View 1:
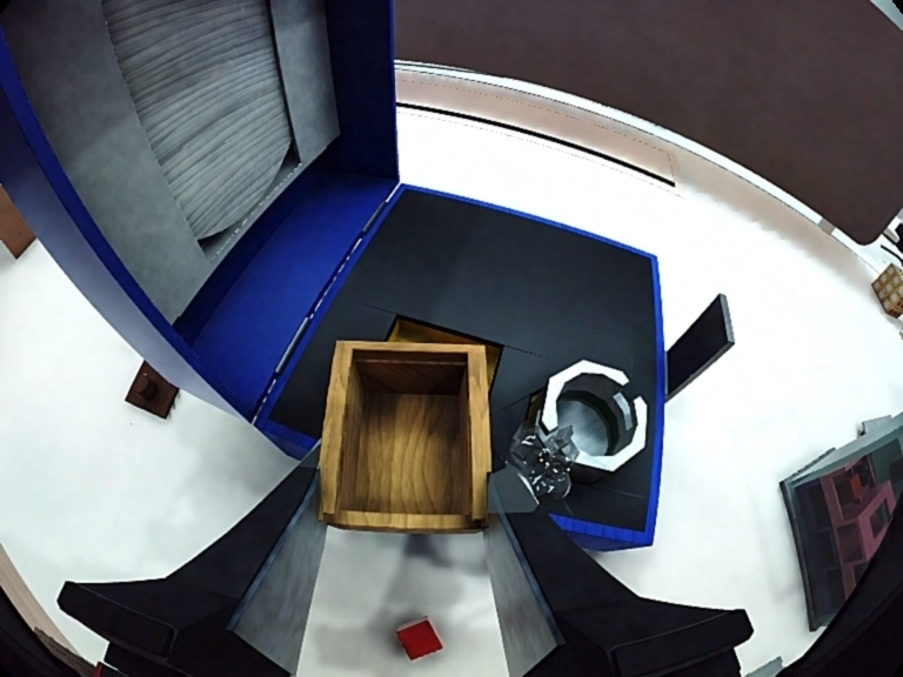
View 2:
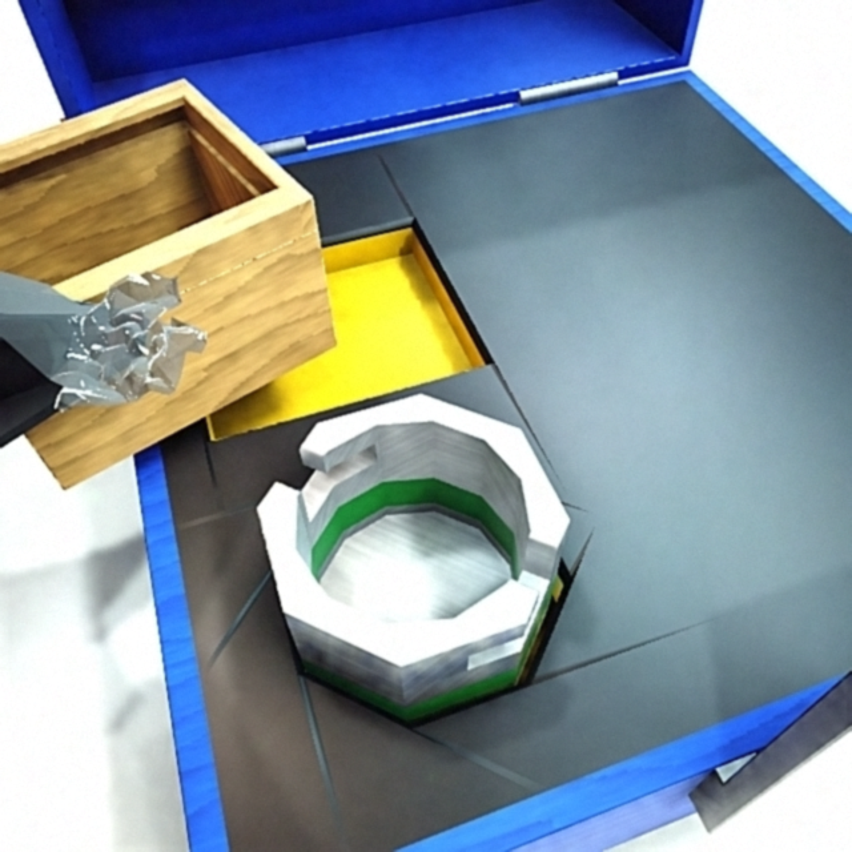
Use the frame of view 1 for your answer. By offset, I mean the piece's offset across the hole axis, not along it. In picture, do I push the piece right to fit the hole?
Yes
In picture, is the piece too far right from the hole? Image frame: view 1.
No
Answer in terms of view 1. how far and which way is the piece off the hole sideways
7.5 mm left
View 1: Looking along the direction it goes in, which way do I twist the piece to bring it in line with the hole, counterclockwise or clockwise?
Twist it 17° clockwise.
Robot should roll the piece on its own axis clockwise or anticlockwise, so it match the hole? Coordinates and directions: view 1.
clockwise
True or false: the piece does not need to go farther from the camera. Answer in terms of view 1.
False
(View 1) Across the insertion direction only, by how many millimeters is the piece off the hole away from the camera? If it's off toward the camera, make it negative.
-32.2 mm
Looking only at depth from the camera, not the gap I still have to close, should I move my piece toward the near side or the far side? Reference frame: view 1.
Toward the far side.
